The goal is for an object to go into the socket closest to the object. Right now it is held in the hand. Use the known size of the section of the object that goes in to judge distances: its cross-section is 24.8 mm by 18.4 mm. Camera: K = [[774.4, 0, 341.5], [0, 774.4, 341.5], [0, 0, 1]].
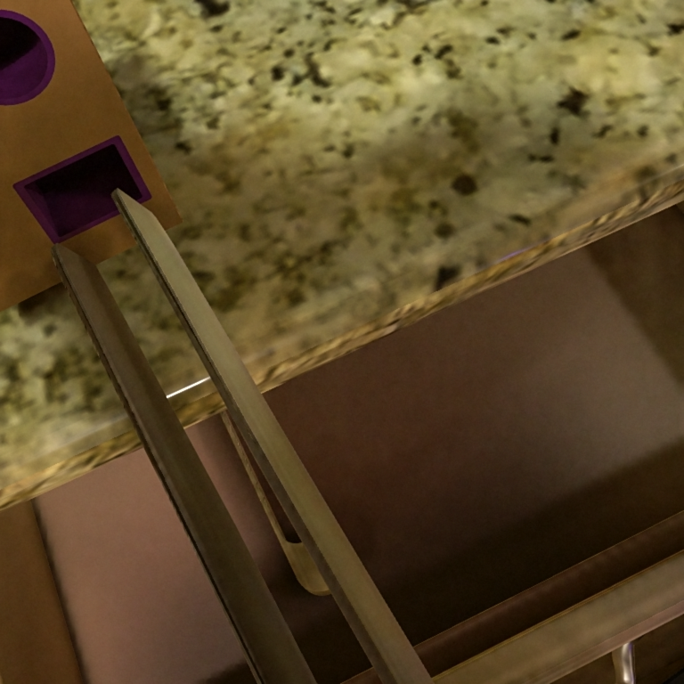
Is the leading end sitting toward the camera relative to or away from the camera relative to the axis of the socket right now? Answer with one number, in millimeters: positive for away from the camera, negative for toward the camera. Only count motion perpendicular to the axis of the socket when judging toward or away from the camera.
+4
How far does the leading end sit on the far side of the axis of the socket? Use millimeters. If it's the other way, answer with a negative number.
+4
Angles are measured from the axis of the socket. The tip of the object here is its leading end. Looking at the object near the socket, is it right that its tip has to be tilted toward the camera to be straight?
No
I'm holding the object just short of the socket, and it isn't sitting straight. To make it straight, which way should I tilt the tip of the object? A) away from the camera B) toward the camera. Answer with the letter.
A
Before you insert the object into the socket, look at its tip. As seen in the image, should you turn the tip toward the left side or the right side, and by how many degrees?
The right side, 4 degrees
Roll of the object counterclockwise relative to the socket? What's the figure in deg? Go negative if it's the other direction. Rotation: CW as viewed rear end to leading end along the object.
+19
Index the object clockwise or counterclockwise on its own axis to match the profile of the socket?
clockwise
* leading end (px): (102, 230)
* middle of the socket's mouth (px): (85, 191)
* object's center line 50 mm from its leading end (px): (175, 366)
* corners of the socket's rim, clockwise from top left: (23, 186), (113, 143), (143, 197), (59, 237)
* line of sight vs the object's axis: 45°
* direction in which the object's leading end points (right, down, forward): [-0.50, -0.72, 0.48]
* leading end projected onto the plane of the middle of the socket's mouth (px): (90, 203)
